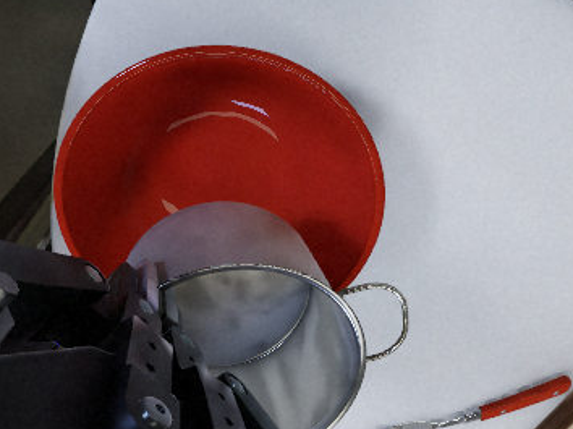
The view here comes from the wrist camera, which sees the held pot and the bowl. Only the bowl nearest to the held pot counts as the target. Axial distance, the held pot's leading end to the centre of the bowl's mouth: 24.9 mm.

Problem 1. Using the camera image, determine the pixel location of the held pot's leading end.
x=218, y=291
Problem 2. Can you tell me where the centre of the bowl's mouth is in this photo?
x=216, y=215
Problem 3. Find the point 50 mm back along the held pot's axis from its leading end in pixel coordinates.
x=230, y=354
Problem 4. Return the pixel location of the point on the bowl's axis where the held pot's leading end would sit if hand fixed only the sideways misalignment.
x=213, y=243
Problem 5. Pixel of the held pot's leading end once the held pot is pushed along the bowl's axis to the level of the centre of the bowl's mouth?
x=221, y=260
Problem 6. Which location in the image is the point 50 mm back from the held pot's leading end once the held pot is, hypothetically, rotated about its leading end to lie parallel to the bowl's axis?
x=211, y=370
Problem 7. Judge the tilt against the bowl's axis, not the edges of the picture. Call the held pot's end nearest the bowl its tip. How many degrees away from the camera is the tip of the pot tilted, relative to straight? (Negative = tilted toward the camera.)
10°
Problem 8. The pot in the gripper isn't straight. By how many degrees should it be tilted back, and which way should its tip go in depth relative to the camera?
10°, tip toward the camera
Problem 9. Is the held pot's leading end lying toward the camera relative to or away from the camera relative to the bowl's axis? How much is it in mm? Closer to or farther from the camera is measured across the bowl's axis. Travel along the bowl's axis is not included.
away, 26 mm
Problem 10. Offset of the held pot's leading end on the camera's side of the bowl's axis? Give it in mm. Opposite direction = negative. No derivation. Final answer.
-26
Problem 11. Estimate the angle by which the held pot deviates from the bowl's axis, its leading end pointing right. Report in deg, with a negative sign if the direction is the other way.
-7
